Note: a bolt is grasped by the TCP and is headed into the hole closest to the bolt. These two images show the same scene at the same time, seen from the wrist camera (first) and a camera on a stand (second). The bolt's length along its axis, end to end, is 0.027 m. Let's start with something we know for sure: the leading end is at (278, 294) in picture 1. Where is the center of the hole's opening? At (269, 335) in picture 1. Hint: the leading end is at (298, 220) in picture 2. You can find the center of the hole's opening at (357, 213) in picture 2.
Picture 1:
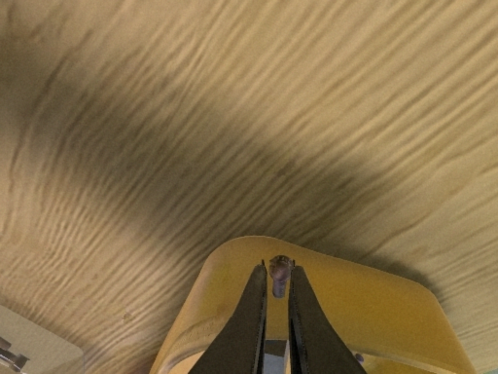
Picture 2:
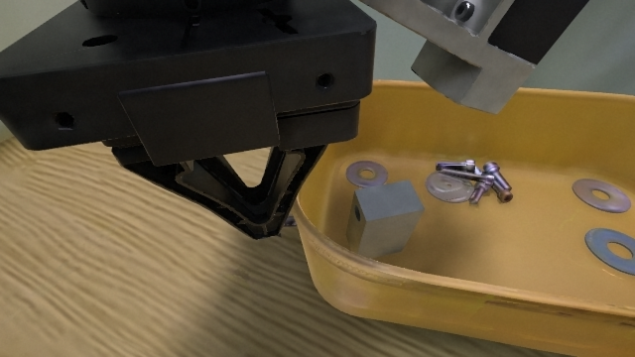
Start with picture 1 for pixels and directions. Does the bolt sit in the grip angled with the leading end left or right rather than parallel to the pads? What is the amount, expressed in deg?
Right, 0.9°

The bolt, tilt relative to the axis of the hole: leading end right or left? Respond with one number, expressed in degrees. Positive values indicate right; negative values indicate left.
0.1

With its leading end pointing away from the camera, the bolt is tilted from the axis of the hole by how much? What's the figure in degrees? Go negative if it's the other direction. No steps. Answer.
12.2

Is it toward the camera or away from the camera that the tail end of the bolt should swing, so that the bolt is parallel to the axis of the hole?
Away
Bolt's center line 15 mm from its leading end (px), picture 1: (279, 278)
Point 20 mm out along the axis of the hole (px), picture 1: (269, 311)
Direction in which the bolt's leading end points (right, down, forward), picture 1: [0.05, 0.64, 0.77]
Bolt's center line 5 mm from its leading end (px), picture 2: (288, 221)
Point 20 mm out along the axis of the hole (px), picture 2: (319, 220)
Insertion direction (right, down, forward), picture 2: [0.97, -0.17, 0.16]
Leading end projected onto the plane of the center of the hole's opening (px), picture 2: (354, 209)
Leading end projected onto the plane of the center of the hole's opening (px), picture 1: (278, 332)

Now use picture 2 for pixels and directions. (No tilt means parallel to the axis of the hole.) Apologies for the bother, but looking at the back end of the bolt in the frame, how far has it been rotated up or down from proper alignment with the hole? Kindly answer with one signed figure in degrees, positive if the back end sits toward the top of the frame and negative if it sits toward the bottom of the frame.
+7.7°

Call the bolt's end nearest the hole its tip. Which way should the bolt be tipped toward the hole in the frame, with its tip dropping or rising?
rising

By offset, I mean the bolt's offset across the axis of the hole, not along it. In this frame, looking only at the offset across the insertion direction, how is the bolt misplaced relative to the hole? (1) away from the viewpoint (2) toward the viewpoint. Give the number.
1

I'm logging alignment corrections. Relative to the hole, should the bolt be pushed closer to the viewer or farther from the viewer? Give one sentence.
It should be pushed closer to the viewer.
